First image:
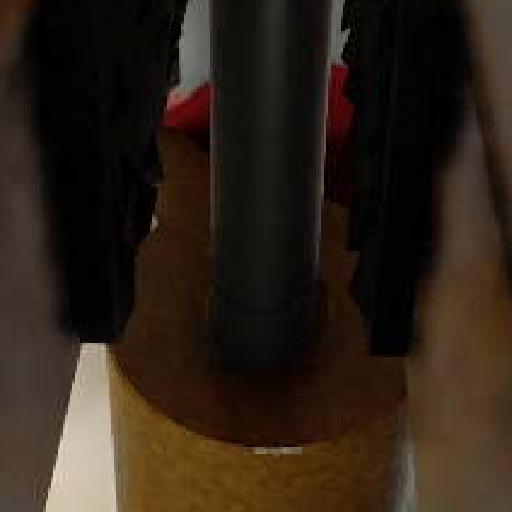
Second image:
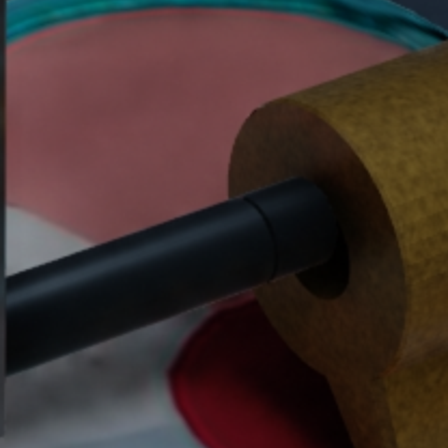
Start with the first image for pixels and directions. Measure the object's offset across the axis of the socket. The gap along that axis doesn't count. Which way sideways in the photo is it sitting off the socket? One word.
left

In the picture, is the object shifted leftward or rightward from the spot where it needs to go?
It's shifted leftward.

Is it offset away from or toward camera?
Toward

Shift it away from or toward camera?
Away

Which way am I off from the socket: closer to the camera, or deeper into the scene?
Closer to the camera.
